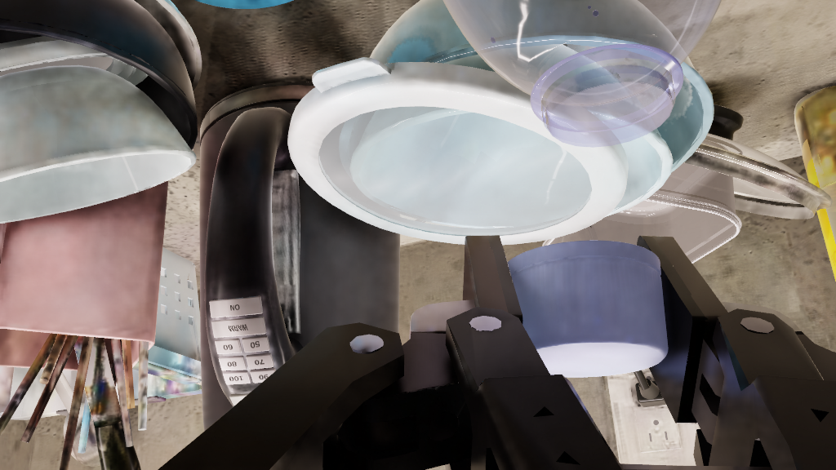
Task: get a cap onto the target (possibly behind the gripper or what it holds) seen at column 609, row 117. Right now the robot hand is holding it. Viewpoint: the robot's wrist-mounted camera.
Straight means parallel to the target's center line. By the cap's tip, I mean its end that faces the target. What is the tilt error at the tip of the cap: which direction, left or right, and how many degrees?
Right, 3°

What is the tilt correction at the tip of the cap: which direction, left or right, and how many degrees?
Left, 3°

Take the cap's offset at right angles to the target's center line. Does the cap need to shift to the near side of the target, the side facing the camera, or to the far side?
near

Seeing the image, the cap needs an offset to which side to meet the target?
The right
